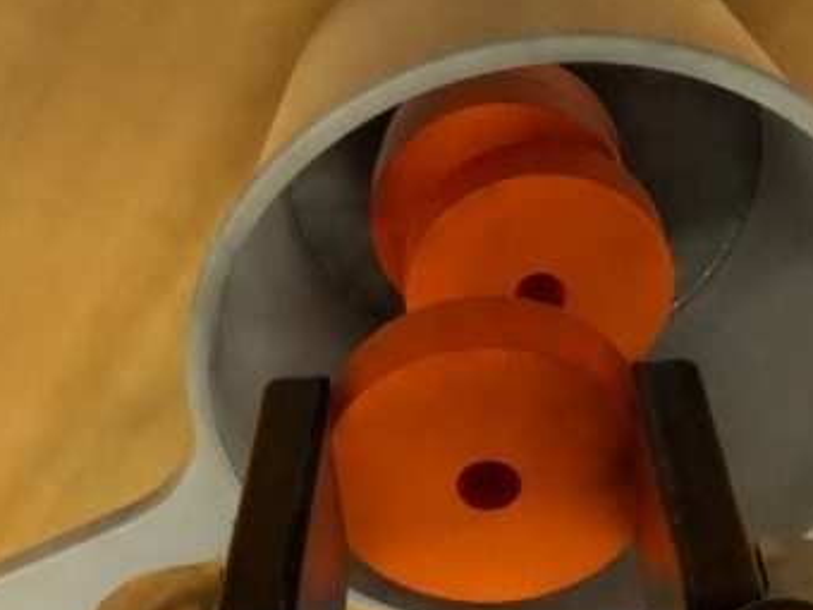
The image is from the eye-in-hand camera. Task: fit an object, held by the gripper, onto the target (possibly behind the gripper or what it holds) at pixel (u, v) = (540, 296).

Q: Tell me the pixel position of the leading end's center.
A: [487, 428]
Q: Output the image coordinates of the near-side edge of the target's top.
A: [528, 173]
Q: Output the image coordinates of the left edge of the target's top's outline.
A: [405, 312]
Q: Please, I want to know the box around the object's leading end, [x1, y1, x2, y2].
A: [328, 293, 646, 543]
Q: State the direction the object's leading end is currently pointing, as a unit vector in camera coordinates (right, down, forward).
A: [-0.01, -0.61, 0.79]
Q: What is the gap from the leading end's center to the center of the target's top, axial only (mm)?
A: 30.8
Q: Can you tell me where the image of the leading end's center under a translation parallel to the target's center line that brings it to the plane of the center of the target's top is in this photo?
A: [476, 286]
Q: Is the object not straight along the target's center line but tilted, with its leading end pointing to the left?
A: No
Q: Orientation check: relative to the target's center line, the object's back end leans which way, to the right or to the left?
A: Left
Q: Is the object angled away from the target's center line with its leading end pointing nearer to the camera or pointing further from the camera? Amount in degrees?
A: 0.3 degrees nearer
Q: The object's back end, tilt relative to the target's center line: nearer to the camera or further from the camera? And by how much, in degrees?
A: 0.3 degrees further
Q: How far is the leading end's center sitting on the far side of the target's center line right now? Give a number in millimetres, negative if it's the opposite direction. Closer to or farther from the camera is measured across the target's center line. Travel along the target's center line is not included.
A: -2.7
